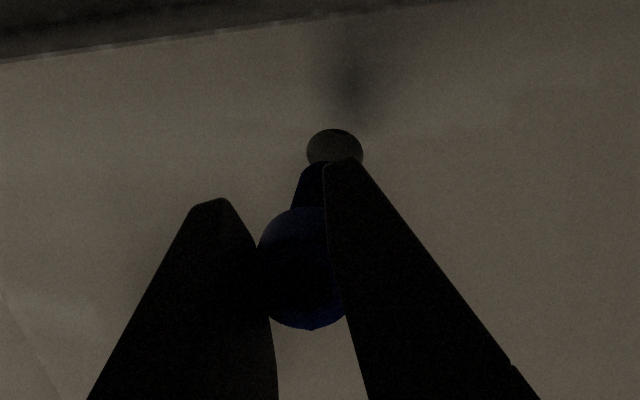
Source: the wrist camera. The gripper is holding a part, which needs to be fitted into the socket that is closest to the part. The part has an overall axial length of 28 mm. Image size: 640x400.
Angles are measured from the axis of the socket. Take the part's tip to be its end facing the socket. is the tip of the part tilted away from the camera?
yes
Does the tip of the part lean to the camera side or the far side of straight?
It leans to the far side, by 10°.
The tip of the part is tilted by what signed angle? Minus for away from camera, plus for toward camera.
-10°
